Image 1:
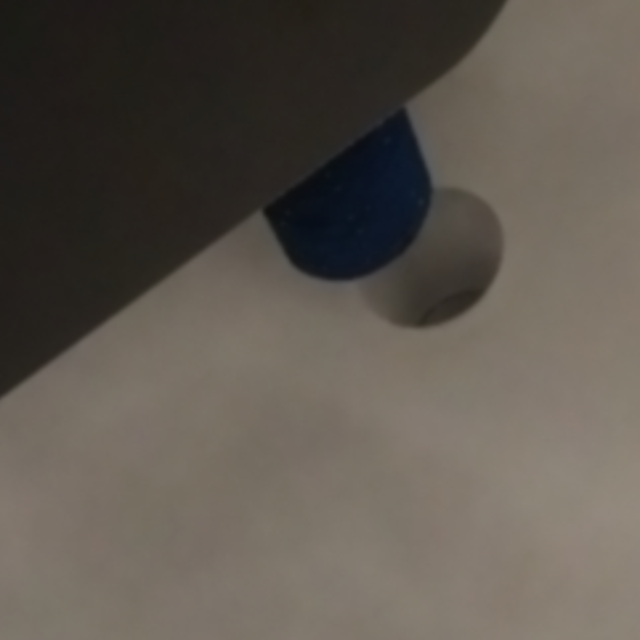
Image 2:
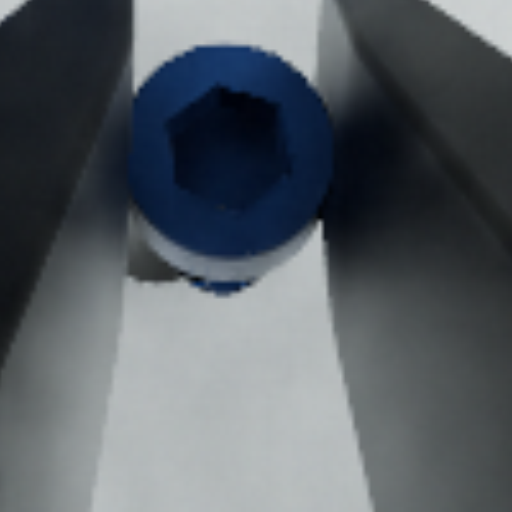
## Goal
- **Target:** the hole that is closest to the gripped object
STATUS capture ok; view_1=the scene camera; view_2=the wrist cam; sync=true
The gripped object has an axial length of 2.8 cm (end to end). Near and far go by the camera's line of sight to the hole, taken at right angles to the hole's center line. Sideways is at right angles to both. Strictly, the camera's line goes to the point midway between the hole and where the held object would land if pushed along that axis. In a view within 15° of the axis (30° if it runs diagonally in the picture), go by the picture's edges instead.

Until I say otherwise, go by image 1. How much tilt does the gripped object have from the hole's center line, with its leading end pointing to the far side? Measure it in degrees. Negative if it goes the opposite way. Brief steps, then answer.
Leading end at x=354, y=209
10 mm back along its center line: x=302, y=92
If it were straight, that would be at x=298, y=101
The difference has a component of 5.4 px to the far side
At about 18.27 px/mm, that's 5.4 / 18.27 = 0.3 mm
Its rear end leans asin(0.3 / 10) = 2° that way, so its leading end points to the near side
=> -2

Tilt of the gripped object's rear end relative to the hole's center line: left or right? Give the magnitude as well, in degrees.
Right, 2°

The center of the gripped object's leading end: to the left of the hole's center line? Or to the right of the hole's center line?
Left

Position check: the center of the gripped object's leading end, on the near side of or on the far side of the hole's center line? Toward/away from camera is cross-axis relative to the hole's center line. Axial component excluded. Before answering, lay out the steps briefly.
Leading end at x=354, y=209, hole at x=427, y=256
Gap along the axis ≈ 16.2 mm
Pushed straight in, it lands at x=422, y=343
Its miss has a component of 74.3 px to the near side
Scale that way ≈ 14.59 px/mm
Offset = 74.3 / 14.59 = 5.1 mm
=> Near side
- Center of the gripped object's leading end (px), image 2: x=220, y=236
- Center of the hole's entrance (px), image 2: x=154, y=227
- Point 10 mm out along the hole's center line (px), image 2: x=155, y=206
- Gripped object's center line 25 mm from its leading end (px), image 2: x=226, y=158
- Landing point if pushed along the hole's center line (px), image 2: x=211, y=267

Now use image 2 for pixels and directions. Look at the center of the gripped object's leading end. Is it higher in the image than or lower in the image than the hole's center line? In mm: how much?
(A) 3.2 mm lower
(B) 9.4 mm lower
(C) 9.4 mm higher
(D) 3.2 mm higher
A

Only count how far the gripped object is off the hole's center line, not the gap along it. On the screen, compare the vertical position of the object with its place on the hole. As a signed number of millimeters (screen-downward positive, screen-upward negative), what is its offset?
+3.2 mm
